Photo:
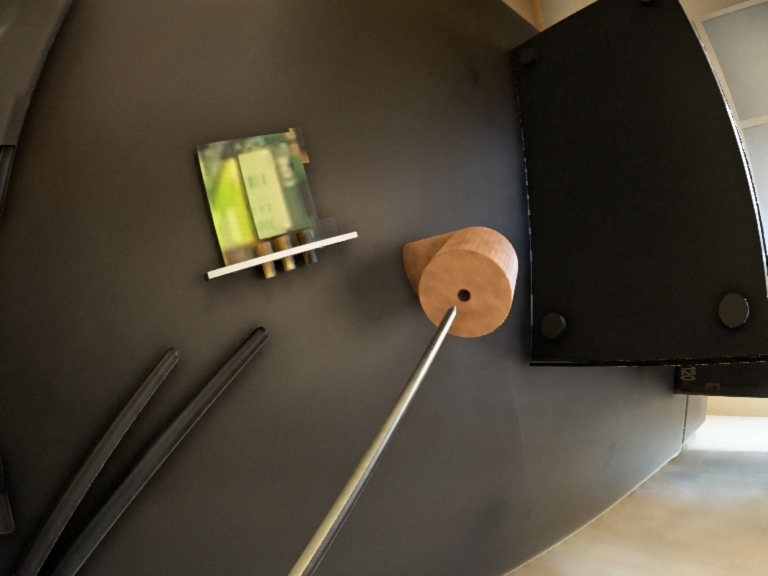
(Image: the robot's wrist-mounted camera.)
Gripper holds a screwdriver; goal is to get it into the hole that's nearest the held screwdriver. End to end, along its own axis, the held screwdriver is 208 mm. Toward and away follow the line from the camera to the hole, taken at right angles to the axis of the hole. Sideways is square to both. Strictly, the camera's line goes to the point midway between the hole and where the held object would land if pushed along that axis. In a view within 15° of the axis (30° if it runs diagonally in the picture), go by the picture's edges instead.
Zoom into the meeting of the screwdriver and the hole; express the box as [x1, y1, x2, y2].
[410, 260, 510, 360]
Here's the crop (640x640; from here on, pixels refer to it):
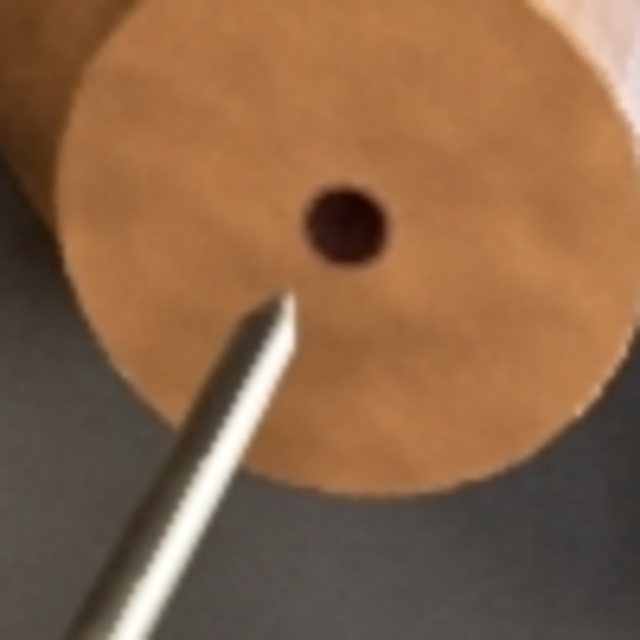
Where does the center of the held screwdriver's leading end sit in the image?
(284, 296)
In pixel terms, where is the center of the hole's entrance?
(346, 227)
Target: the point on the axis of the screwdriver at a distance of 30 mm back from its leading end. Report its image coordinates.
(159, 535)
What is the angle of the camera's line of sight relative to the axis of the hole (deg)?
25°
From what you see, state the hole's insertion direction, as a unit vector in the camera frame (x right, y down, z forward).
[0.37, -0.36, 0.86]
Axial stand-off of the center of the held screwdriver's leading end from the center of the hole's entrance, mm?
13 mm
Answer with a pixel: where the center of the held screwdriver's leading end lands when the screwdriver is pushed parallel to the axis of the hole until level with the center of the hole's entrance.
(322, 222)
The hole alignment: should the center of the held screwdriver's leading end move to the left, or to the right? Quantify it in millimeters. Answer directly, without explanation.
Right, 2 mm
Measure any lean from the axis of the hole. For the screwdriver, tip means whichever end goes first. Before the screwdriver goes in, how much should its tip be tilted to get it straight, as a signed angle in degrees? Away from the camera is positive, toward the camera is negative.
+3°
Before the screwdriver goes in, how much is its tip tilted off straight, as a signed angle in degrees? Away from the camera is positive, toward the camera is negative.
-3°
